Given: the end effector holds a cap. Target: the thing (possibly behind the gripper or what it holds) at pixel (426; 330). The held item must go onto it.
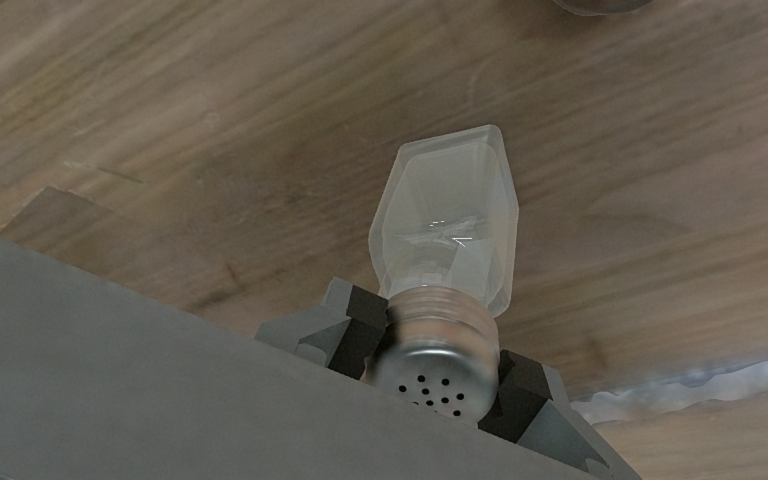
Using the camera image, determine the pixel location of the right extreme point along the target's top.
[484, 343]

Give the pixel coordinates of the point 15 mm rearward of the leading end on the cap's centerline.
[431, 379]

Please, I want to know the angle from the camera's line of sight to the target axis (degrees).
40°

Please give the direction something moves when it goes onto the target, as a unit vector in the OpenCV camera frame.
[0.20, -0.51, 0.84]

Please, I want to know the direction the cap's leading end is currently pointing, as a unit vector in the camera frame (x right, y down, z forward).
[0.11, -0.52, 0.85]

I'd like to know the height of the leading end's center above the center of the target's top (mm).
2 mm

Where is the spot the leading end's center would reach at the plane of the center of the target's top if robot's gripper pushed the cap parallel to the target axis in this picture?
[434, 332]

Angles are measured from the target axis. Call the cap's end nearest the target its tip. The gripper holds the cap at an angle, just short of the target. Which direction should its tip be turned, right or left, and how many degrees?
Right, 5 degrees

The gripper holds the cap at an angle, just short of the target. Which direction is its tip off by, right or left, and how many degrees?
Left, 5 degrees

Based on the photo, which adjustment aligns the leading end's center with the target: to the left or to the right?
Left

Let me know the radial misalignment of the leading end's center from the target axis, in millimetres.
2 mm

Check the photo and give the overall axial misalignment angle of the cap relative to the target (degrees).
5°
